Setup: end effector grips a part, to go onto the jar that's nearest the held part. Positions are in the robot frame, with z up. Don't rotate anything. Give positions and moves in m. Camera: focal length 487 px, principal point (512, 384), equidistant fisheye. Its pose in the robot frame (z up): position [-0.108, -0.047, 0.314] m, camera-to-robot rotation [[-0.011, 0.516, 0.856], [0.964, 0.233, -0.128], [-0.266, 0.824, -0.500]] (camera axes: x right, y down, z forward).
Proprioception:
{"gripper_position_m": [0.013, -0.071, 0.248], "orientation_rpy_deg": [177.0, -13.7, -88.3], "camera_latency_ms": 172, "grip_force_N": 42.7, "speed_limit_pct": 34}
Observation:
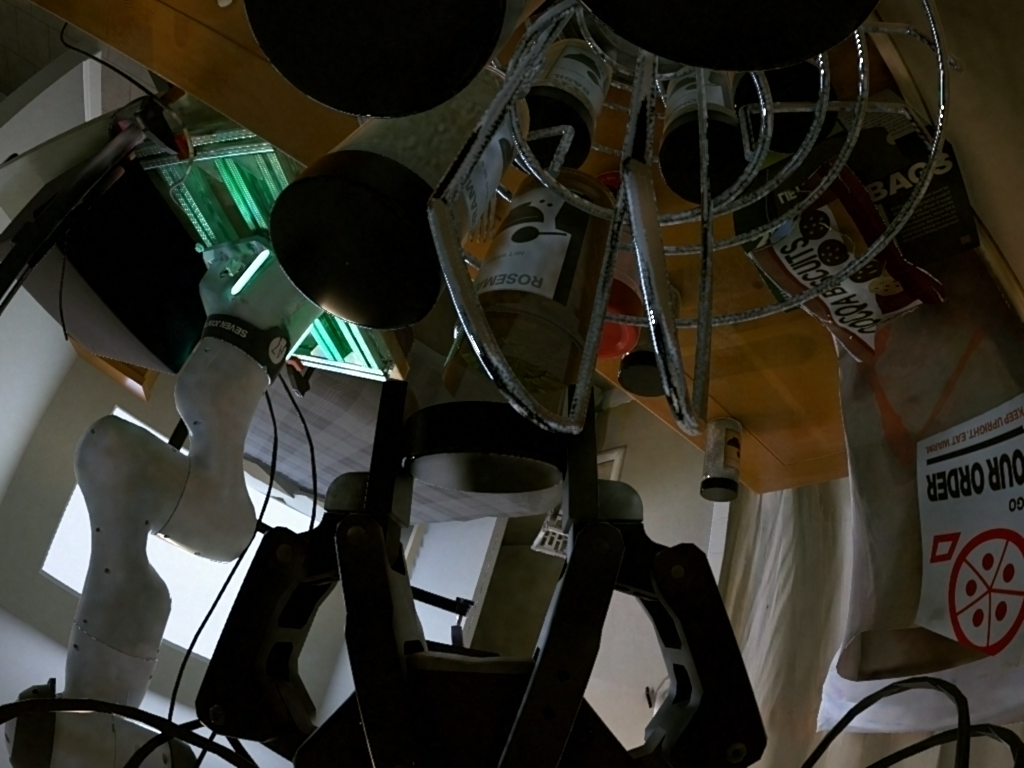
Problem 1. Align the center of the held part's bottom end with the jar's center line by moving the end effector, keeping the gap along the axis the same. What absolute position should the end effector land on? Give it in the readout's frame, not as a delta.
[0.013, -0.069, 0.248]
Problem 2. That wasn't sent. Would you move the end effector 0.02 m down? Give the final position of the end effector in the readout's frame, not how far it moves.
[0.013, -0.071, 0.228]
